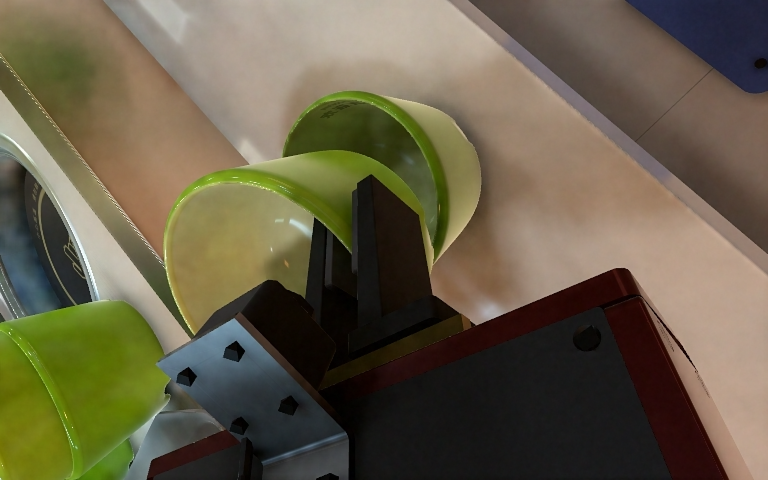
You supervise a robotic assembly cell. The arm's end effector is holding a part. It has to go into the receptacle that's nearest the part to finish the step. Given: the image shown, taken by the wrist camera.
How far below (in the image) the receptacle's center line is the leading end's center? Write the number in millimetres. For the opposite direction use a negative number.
17.5

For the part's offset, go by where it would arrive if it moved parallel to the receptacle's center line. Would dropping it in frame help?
No

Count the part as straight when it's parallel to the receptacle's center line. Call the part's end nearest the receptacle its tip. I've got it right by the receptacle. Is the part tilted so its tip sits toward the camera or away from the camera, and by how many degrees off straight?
Tip away from the camera, 4.8°

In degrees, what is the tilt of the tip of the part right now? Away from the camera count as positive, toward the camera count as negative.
+4.8°

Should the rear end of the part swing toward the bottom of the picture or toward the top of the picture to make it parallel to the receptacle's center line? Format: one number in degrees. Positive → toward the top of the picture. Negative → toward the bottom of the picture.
9.9

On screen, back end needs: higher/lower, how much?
Higher, 9.9°

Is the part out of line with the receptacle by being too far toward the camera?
Yes

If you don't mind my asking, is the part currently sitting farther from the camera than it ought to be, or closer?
closer

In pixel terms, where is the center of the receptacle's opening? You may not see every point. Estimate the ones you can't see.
[351, 200]

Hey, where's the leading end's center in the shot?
[350, 236]

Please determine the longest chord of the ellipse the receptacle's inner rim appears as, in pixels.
194 px

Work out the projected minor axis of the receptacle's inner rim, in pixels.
148 px

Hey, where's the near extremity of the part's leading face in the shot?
[424, 207]

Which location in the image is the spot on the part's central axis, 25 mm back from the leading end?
[325, 258]

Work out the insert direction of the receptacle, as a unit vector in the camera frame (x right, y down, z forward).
[0.56, -0.28, 0.78]

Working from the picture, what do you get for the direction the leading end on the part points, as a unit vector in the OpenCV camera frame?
[0.42, -0.42, 0.81]

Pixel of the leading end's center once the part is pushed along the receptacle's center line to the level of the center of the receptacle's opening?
[365, 229]

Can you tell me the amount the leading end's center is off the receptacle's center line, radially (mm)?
17.6 mm
